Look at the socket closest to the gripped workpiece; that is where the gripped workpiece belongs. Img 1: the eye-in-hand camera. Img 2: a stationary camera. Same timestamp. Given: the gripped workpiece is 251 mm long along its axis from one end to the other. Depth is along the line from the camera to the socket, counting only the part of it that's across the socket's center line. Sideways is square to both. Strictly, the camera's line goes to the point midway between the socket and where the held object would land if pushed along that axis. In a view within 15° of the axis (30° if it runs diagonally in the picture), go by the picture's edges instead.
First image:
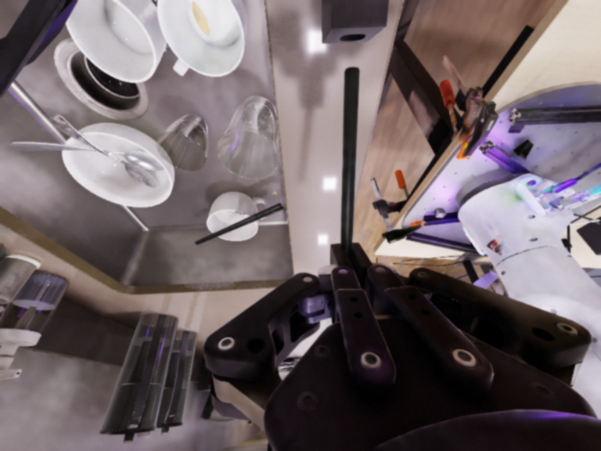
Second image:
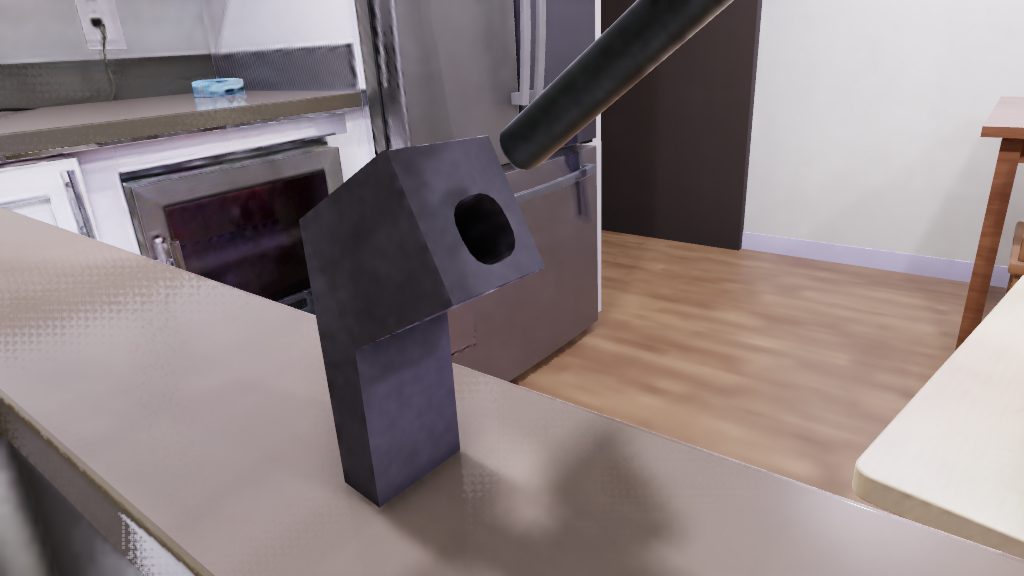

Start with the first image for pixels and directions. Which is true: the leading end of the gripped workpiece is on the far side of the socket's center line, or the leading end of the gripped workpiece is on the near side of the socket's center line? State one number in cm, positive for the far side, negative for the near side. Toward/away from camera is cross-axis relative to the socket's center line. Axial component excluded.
-0.8

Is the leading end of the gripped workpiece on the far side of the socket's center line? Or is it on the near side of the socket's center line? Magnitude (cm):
near side, 0.8 cm

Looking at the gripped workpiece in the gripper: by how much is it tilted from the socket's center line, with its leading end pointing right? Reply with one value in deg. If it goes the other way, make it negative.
-1

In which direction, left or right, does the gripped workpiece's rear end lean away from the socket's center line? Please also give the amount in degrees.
right, 1°

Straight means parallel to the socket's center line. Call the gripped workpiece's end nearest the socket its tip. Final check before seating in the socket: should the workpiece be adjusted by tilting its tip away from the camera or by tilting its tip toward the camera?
It should be adjusted by tilting its tip 7° toward the camera.

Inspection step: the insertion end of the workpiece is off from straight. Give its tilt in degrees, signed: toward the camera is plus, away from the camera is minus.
-7°
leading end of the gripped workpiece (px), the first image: (351, 68)
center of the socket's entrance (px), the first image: (352, 37)
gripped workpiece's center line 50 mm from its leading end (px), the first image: (348, 167)
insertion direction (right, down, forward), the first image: [-0.04, -0.91, -0.42]
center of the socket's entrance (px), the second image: (485, 228)
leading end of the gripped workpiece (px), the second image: (515, 152)
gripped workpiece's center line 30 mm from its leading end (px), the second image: (654, 27)
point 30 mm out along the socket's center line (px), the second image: (615, 156)
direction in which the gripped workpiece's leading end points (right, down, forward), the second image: [-0.60, 0.40, 0.70]
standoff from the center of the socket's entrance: 1.5 cm
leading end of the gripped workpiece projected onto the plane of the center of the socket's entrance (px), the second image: (460, 188)
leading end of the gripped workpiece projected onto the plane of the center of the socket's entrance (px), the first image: (353, 33)
